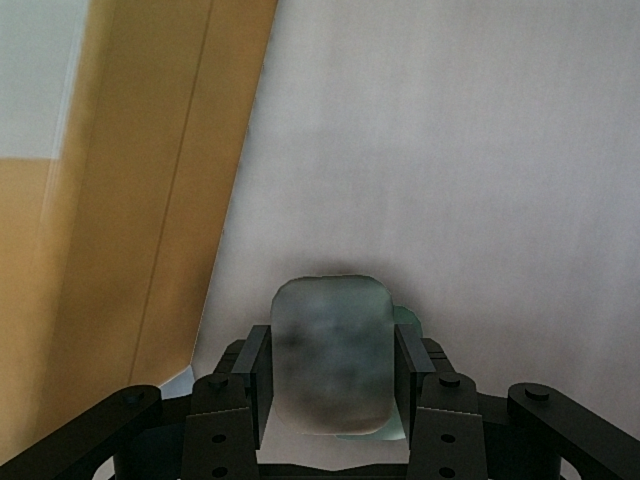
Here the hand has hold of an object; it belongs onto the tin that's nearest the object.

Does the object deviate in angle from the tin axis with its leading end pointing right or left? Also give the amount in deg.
1 degree right
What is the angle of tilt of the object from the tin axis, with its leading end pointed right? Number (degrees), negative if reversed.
1
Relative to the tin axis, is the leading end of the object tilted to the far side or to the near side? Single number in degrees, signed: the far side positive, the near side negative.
0
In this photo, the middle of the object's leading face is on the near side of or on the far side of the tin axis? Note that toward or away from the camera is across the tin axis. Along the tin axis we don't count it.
near side
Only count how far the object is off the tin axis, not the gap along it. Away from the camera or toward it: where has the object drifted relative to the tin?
Toward it
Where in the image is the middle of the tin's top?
[371, 375]
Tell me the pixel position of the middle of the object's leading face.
[332, 353]
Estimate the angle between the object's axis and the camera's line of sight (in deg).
22
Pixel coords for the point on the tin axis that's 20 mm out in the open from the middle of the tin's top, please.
[377, 401]
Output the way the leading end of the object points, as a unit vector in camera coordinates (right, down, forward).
[0.03, -0.14, 0.99]
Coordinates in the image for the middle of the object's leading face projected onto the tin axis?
[377, 402]
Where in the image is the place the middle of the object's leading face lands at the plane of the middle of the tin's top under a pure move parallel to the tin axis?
[331, 332]
